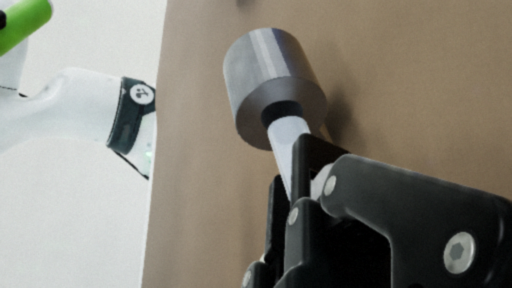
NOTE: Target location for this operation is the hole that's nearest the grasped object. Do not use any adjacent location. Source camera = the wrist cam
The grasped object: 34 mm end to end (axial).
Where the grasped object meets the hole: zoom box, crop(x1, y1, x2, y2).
crop(250, 60, 360, 170)
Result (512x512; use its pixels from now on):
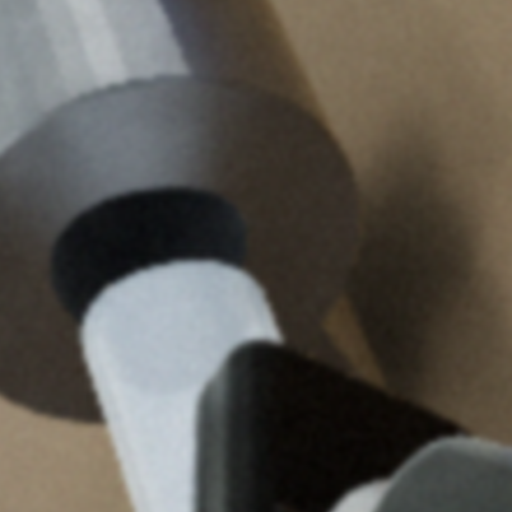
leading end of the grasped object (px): (173, 331)
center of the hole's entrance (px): (149, 265)
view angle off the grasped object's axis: 42°
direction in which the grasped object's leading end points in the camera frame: [-0.17, -0.65, 0.74]
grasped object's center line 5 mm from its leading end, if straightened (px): (187, 371)
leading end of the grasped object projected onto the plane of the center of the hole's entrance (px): (141, 239)
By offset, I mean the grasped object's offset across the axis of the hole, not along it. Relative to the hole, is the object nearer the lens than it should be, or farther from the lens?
Nearer
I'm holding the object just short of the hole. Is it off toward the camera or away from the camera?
It's off toward the camera.
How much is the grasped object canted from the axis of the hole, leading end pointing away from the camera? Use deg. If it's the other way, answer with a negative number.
1
